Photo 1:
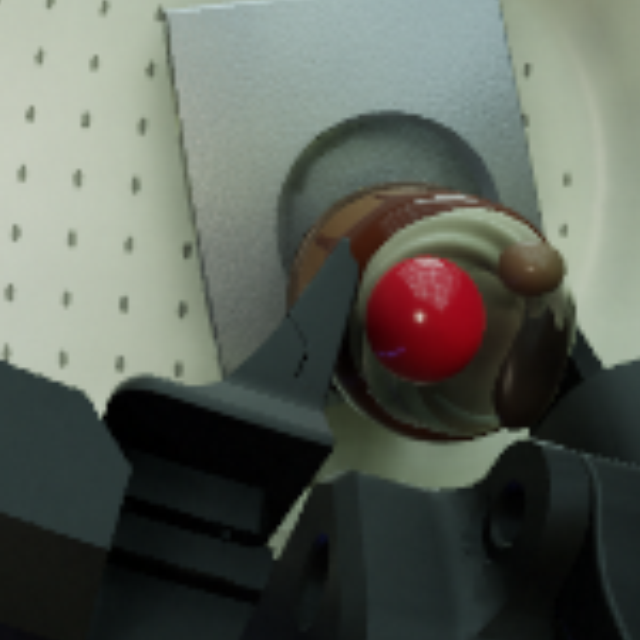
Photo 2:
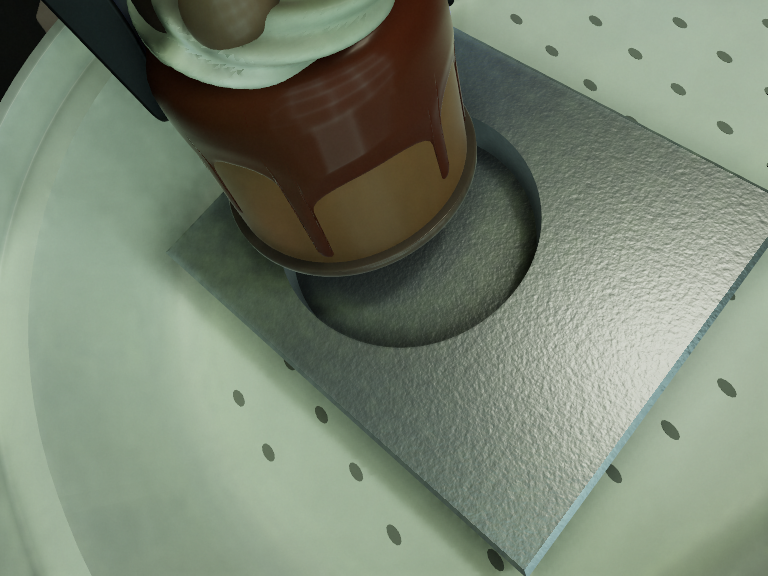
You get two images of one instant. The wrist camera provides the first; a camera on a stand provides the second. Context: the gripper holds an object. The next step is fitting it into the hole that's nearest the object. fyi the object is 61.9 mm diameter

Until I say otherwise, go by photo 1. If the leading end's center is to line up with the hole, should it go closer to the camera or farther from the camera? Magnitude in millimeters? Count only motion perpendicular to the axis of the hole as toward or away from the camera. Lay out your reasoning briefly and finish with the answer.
Photo 1: leading end at [404, 296], hole at [394, 227]
Photo 2: leading end at [349, 164], hole at [403, 217]
Let g be the gap along the axis, d the offset away from photo 1's camera, and s the offset downward in photo 1
s ≈ 18.7 mm
In photo 1 it looks -1.3 mm out along the axis: 0.27 g + 0.95 d - 0.16 s = -1.3
In photo 2 it looks 16.1 mm out along the axis: 0.47 g - 0.41 d + 0.78 s = 16.1
Solving: g = 3.8 mm, d = 0.7 mm
Final answer: 0.7 mm closer
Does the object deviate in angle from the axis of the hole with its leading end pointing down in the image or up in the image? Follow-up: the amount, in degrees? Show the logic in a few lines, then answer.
Leading end at [404, 296]
50 mm back along its center line: [463, 324]
If it were straight, that would be at [471, 303]
The difference has a component of 20.8 px down in the image
At about 4.85 px/mm, that's 20.8 / 4.85 = 4.3 mm
Its back end leans asin(4.3 / 50) = 5° that way, so its leading end points up in the image
Final answer: 5 degrees up
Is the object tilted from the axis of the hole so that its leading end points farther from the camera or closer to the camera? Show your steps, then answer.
Leading end at [404, 296]
50 mm back along its center line: [463, 324]
If it were straight, that would be at [471, 303]
The difference has a component of 9.0 px closer to the camera
At about 4.6 px/mm, that's 9.0 / 4.6 = 2.0 mm
Its back end leans asin(2.0 / 50) = 2° that way, so its leading end points farther from the camera
Final answer: Farther
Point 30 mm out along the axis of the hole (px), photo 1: [428, 219]
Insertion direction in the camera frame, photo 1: [-0.33, 0.07, 0.94]
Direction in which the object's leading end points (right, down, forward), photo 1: [-0.30, -0.02, 0.95]
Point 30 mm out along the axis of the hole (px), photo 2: [382, 145]
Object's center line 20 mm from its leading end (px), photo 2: [325, 107]
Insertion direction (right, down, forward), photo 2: [0.17, 0.33, 0.93]
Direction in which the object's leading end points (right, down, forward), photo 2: [0.19, 0.41, 0.89]
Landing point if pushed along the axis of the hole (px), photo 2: [352, 172]
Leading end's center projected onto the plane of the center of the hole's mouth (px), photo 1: [400, 296]
